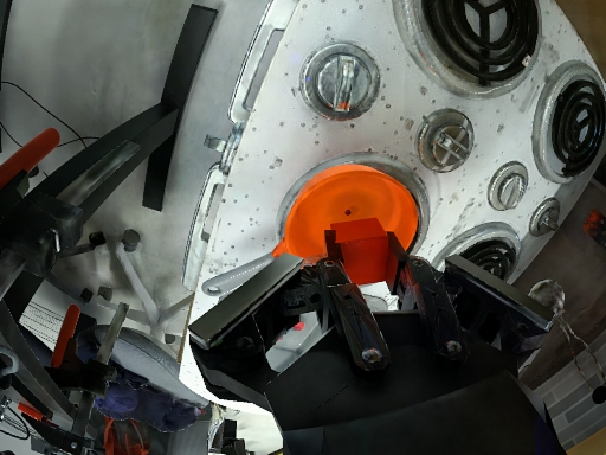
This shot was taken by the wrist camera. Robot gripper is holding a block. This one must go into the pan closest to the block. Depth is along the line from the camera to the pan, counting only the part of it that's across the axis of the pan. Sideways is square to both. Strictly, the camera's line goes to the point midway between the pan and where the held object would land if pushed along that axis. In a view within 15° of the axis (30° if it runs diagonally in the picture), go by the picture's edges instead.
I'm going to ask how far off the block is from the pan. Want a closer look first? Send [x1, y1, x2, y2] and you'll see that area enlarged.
[260, 150, 490, 380]
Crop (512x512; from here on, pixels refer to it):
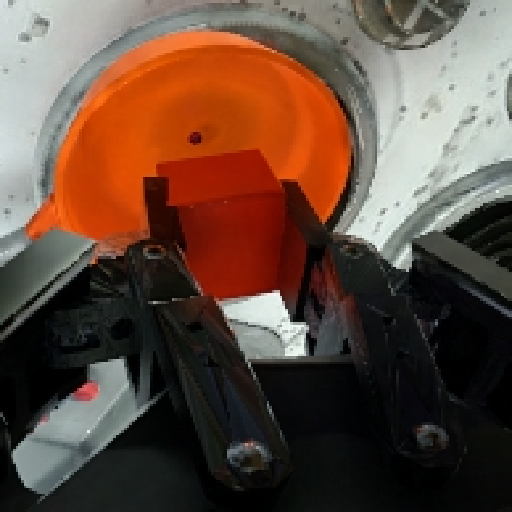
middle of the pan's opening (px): (207, 184)
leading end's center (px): (212, 201)
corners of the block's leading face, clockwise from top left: (154, 161), (260, 146), (265, 238), (166, 252)
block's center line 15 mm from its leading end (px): (220, 226)
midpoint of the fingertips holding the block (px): (216, 210)
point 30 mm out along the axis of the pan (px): (231, 253)
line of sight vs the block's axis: 27°
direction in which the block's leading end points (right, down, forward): [0.02, -0.39, 0.92]
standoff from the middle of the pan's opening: 8 mm
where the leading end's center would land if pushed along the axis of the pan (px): (206, 185)
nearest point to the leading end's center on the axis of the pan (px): (213, 200)
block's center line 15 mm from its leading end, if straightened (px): (224, 235)

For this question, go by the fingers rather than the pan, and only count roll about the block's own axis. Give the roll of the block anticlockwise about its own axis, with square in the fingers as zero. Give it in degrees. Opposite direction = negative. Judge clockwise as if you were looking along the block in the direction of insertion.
10

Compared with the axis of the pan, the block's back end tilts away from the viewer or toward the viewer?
toward

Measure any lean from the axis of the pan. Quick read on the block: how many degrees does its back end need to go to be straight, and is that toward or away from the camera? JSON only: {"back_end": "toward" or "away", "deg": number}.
{"back_end": "away", "deg": 13}

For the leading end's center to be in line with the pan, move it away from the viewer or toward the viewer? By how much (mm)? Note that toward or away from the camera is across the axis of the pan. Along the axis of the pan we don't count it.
0 mm

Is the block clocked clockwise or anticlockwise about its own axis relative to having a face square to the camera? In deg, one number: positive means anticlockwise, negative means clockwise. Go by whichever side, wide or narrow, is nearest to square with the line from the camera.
-12

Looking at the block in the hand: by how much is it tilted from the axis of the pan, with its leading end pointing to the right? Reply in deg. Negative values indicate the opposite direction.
0
